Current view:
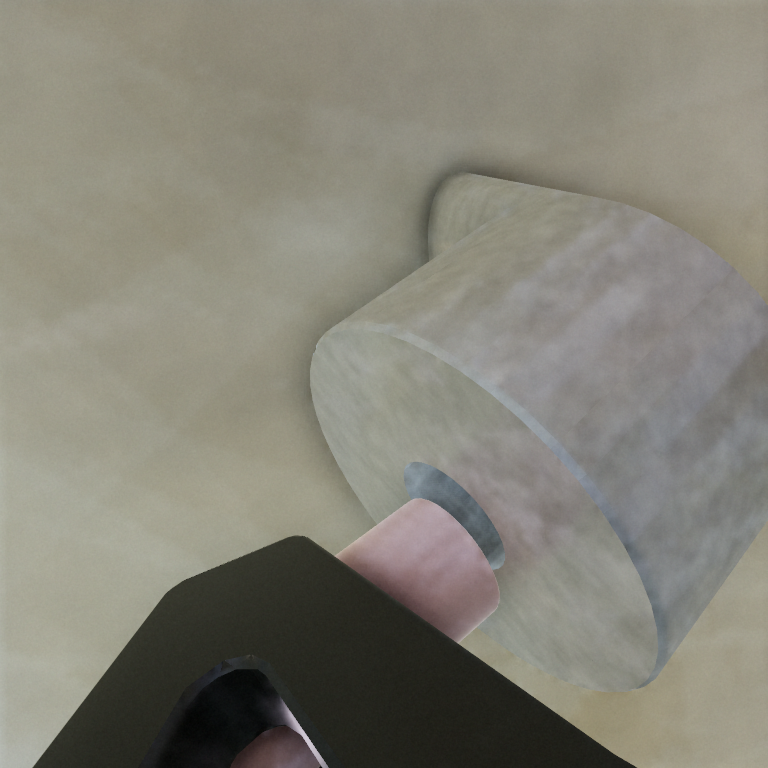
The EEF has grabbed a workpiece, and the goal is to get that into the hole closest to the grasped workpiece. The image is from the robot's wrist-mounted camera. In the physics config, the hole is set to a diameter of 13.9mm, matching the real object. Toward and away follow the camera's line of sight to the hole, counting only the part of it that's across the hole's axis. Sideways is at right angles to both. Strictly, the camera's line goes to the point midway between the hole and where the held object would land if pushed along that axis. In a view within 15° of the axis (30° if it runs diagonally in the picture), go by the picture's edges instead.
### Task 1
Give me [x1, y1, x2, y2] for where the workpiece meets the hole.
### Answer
[330, 360, 620, 650]
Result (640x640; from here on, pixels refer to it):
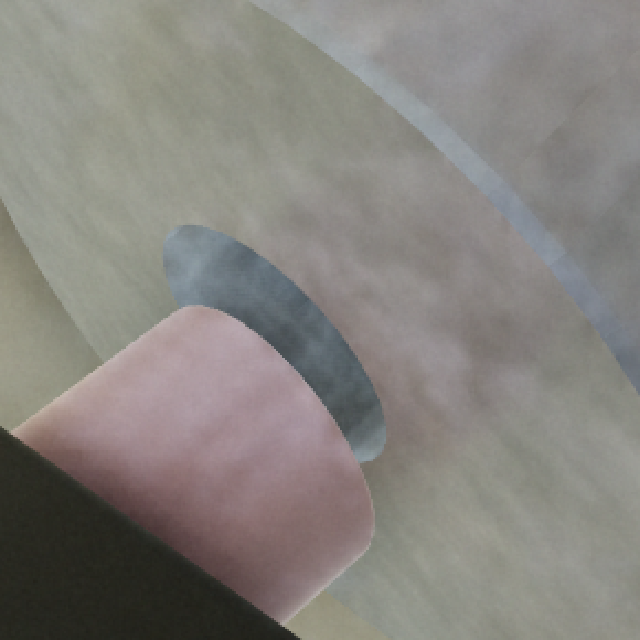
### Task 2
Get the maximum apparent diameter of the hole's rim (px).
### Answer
305
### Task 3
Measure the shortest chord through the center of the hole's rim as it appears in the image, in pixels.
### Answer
113
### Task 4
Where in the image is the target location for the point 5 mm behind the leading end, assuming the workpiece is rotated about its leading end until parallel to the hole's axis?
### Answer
(198, 498)
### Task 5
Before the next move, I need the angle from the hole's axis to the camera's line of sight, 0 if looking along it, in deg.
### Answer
68
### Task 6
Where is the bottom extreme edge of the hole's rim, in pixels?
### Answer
(375, 458)
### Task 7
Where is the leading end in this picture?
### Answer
(274, 422)
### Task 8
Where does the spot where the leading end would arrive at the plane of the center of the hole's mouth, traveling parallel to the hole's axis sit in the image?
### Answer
(310, 387)
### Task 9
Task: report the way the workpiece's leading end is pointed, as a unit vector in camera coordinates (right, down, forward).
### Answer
[0.78, -0.48, 0.40]
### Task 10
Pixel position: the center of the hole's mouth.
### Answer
(267, 344)
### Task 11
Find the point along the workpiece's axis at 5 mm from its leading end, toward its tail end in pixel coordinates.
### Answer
(191, 490)
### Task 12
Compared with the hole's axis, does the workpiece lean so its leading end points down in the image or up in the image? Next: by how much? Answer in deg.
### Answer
5 degrees down
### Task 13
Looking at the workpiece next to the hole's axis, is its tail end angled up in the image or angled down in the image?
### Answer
Up
